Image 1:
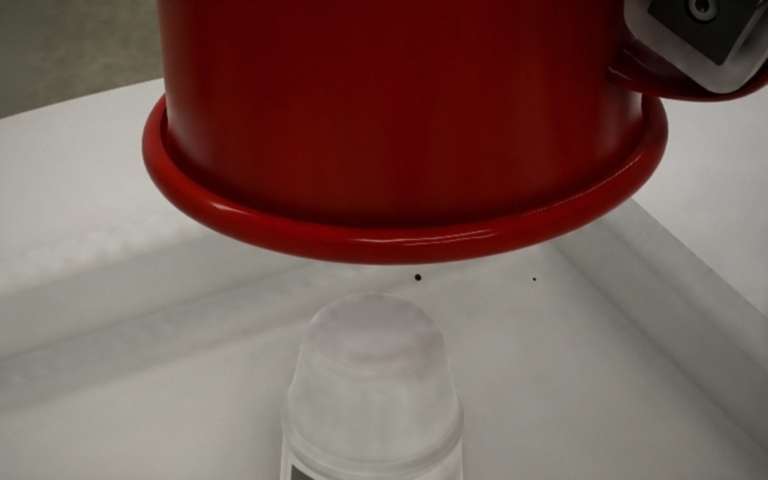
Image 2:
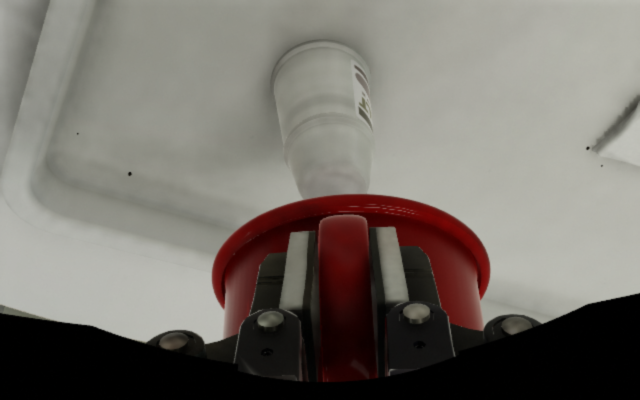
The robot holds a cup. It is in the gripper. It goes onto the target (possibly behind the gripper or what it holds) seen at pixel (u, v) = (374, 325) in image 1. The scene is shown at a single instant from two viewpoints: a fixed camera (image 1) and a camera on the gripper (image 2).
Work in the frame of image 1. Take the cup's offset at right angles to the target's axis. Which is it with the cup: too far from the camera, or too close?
Too close to the camera, 4 mm.
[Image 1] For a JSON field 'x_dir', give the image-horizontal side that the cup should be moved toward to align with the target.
left
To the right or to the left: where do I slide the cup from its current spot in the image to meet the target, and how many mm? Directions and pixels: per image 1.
To the left, 4 mm
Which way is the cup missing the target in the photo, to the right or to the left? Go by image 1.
It's missing it to the right.
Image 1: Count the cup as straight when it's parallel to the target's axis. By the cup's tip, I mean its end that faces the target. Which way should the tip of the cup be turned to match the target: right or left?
Left
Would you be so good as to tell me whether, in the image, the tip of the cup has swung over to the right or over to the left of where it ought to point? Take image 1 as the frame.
It has swung 4° over to the right.
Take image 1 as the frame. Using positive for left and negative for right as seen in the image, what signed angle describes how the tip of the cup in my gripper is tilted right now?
-4°
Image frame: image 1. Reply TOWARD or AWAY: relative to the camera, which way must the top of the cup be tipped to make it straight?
TOWARD
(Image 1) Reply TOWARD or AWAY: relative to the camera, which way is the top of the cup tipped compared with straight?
AWAY
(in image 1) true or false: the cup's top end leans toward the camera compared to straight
false
